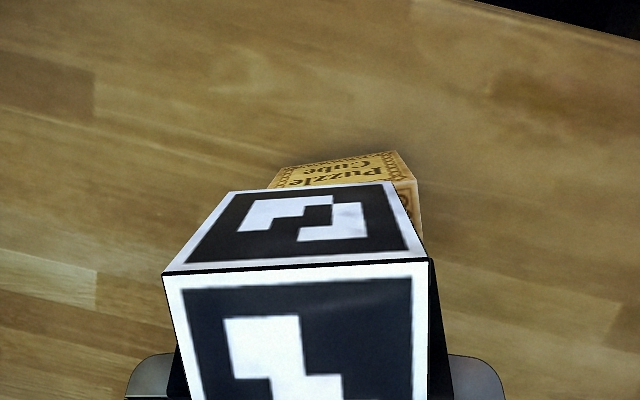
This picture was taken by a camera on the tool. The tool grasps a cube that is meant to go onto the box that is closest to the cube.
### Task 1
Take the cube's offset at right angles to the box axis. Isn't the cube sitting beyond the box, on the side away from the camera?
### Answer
No

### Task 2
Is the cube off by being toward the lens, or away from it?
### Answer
Toward the lens, 3.8 mm.

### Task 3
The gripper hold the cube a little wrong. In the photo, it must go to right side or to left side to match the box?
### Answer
Right side

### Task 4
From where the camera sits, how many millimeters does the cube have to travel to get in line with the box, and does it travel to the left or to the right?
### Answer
11.3 mm, to the right

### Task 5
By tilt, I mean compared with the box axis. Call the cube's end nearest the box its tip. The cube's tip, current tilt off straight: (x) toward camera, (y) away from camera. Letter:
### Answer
x

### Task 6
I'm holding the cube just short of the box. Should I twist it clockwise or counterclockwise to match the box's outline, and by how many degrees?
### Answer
Counterclockwise, 5.3 degrees.

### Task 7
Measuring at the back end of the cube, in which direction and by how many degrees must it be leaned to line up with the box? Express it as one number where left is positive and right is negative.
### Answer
+1.8°
